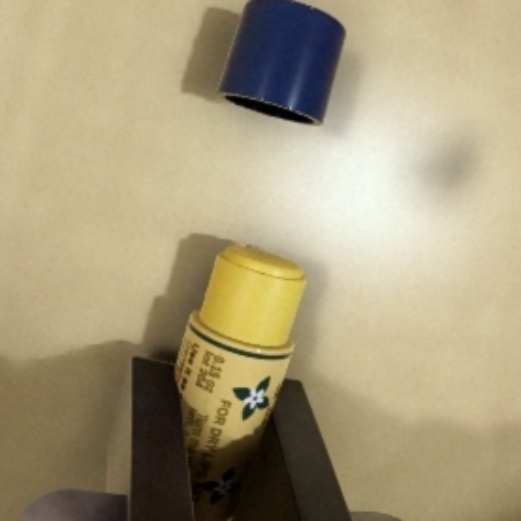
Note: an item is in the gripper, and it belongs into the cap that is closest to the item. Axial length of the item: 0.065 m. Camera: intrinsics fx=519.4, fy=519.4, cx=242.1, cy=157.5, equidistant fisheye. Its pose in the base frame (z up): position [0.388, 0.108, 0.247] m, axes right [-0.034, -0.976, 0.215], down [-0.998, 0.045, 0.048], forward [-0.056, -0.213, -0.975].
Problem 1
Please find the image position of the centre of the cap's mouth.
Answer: (269, 109)
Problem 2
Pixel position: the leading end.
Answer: (265, 256)
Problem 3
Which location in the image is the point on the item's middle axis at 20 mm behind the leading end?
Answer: (227, 379)
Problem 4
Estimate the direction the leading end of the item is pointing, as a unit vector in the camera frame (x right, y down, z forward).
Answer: [0.28, -0.96, 0.03]
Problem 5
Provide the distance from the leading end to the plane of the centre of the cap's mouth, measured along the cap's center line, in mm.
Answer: 20.4
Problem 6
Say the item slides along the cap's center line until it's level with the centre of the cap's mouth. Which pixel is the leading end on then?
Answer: (304, 121)
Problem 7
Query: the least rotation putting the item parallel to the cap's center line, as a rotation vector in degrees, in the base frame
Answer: [0, -1, 0]
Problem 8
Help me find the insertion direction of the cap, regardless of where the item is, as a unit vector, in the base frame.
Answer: [0.95, -0.32, 0.00]
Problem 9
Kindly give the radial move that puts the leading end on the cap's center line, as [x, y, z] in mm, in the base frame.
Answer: [1.8, 5.3, -0.2]
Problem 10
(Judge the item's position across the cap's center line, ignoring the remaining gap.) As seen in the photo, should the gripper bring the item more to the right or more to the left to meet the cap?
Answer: It should bring it more to the left.
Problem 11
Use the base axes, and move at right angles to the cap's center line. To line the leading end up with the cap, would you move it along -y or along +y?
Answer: +y
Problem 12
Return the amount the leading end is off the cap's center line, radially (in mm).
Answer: 5.6
